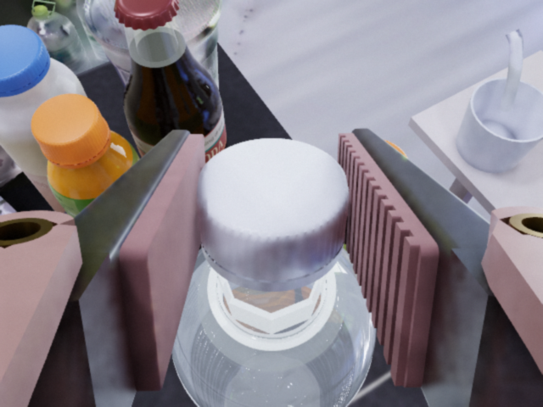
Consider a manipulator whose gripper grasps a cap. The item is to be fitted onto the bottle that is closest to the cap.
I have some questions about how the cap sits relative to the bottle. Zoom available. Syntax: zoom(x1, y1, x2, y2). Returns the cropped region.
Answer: zoom(160, 120, 380, 340)
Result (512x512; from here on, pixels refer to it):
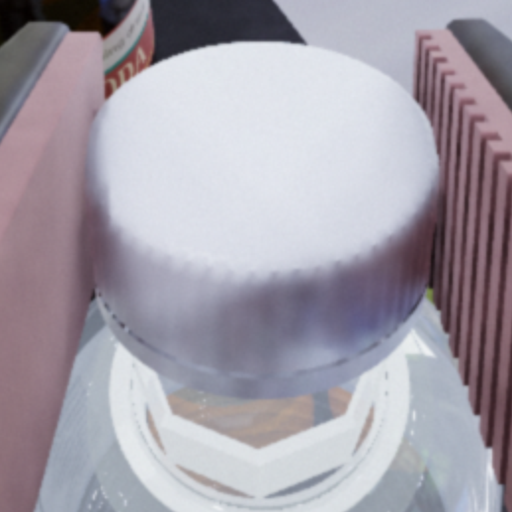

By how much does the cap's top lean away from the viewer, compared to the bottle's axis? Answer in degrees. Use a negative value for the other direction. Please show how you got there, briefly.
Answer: If it were straight, the cap would be seen about 25° from end-on
It's seen about 44° from end-on
Its top leans 44 - 25 = 19° away from the viewer, so its leading end points toward the viewer
Answer: +19

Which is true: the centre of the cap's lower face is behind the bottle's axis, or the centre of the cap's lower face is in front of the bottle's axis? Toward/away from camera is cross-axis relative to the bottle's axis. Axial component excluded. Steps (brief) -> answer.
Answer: Leading end at (260, 265), bottle at (259, 333)
Gap along the axis ≈ 6.0 mm
Pushed straight on, it lands at (261, 292)
Its miss has a component of 41.1 px away from the viewer
Scale that way ≈ 9.76 px/mm
Offset = 41.1 / 9.76 = 4.2 mm
Answer: Behind
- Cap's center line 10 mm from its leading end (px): (261, 184)
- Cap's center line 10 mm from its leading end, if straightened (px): (260, 213)
